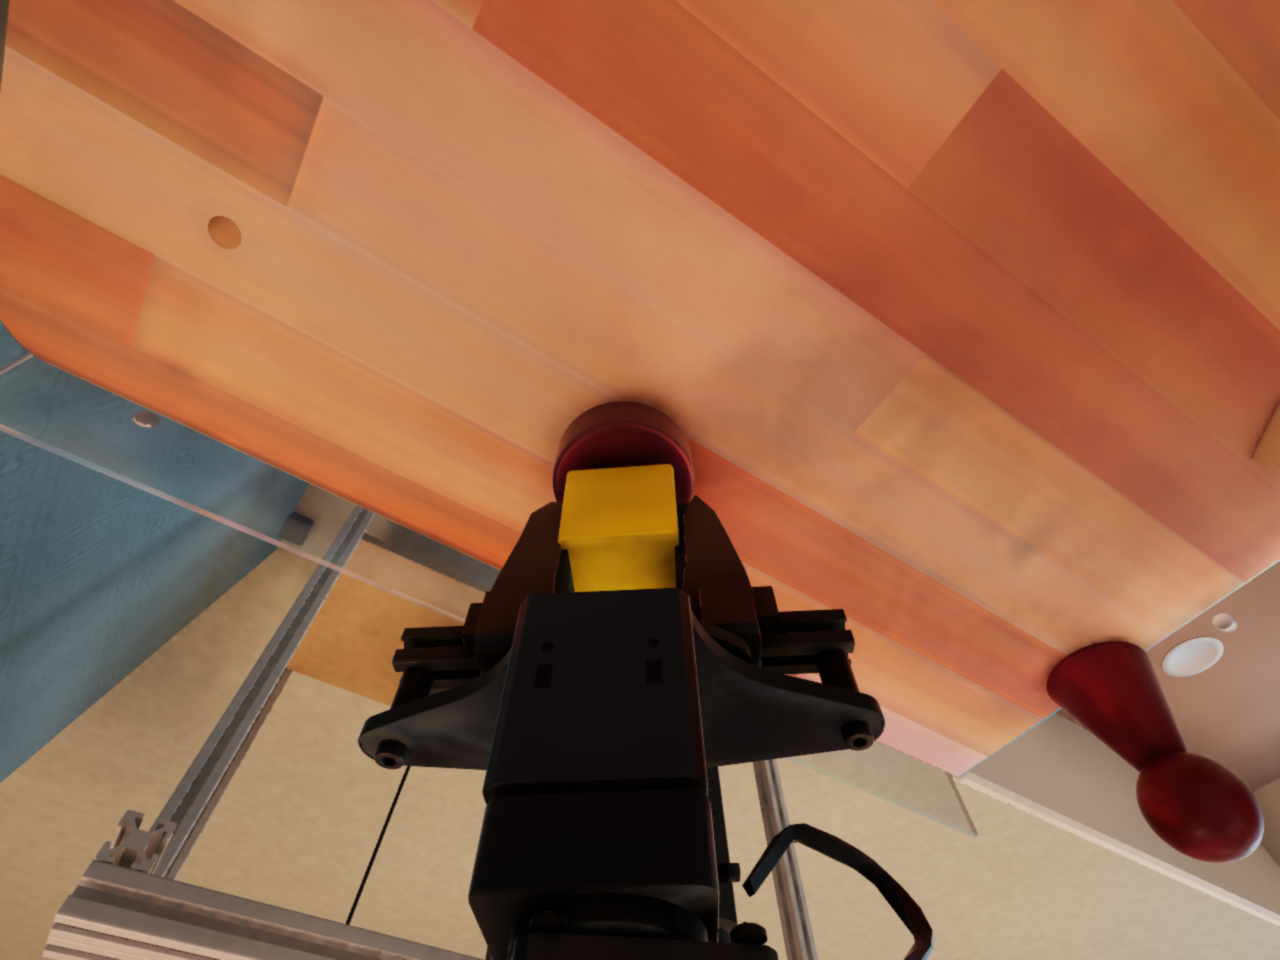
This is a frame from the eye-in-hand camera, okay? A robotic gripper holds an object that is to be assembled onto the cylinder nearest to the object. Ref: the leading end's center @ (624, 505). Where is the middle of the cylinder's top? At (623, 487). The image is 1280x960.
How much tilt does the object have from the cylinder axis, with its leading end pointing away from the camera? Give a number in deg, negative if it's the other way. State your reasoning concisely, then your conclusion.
Leading end at (624, 505)
20 mm back along its center line: (623, 553)
If it were straight, that would be at (623, 547)
The difference has a component of 5.6 px further from the camera
At about 2.97 px/mm, that's 5.6 / 2.97 = 1.9 mm
Its rear end leans asin(1.9 / 20) = 5° that way, so its leading end points nearer to the camera
So: -5
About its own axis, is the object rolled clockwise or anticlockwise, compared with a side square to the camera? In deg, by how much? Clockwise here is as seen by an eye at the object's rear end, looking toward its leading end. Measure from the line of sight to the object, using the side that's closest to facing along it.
6° anticlockwise
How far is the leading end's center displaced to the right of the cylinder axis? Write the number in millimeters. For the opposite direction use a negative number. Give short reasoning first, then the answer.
Leading end at (624, 505), cylinder at (623, 487)
Gap along the axis ≈ 4.7 mm
Pushed straight on, it lands at (624, 496)
Its miss has a component of 1.3 px to the right
Scale that way ≈ 3.37 px/mm
Offset = 1.3 / 3.37 = 0.4 mm
So: 0.4
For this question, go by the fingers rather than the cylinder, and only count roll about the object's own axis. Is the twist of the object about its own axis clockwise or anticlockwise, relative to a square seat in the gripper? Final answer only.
Anticlockwise
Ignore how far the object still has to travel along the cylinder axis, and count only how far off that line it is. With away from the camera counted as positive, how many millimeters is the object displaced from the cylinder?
3.1 mm
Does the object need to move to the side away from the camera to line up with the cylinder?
No
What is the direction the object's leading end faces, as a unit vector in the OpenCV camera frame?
[-0.01, -0.61, 0.79]
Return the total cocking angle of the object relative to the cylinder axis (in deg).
5
